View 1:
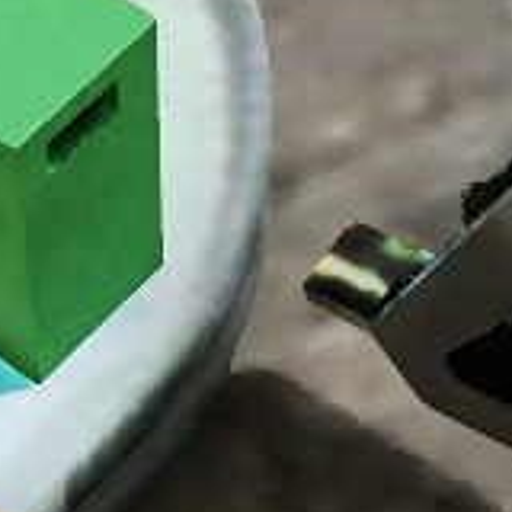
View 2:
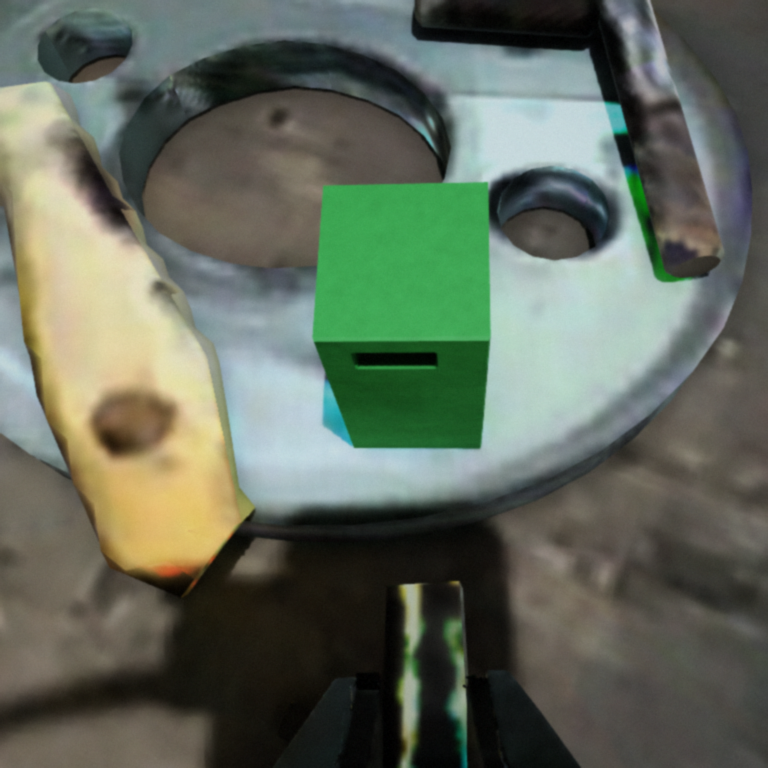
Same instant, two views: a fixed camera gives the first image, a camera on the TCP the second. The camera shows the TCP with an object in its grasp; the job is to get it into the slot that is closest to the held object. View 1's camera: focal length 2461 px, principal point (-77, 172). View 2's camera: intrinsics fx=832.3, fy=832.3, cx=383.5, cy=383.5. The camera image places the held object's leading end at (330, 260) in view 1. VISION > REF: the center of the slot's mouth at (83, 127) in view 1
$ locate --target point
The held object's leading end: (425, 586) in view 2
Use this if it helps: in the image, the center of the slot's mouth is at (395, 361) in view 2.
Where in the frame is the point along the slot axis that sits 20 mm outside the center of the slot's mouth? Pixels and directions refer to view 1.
(224, 220)
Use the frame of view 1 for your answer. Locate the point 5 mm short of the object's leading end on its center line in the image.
(368, 278)
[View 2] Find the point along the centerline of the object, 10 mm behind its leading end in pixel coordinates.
(425, 666)
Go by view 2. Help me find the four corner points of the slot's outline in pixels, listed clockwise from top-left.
(350, 352), (437, 352), (438, 369), (355, 369)
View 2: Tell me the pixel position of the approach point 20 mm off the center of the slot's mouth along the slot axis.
(390, 500)
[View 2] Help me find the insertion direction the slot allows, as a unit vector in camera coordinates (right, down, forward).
[0.03, -0.93, 0.37]
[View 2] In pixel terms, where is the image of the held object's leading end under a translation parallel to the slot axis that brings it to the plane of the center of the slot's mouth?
(428, 368)
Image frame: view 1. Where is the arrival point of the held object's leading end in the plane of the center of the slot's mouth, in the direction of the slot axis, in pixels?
(110, 118)
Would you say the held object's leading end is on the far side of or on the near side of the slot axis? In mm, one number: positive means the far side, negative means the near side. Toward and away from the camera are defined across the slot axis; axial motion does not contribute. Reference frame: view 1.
+4.7
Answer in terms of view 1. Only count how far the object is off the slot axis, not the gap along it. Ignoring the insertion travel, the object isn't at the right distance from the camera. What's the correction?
Bring it closer to the camera.
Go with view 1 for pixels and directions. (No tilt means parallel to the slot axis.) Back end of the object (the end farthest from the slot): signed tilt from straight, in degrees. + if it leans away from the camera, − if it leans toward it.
-7°
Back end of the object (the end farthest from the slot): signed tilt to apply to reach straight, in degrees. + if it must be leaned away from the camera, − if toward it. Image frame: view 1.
7°
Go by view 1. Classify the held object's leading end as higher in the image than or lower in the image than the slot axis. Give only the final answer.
higher
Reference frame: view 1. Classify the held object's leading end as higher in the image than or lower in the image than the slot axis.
higher
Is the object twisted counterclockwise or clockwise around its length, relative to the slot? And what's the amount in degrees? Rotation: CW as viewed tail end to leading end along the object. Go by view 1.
8 degrees counterclockwise
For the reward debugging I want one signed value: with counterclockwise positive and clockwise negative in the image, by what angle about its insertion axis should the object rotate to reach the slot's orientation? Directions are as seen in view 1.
-8°
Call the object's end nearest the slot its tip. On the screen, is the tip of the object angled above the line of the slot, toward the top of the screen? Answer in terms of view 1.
No
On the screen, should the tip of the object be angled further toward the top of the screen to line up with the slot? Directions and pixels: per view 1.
Yes
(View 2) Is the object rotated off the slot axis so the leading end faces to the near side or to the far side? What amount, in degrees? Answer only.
10 degrees to the far side
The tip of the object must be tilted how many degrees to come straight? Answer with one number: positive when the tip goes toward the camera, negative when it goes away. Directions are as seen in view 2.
+10°
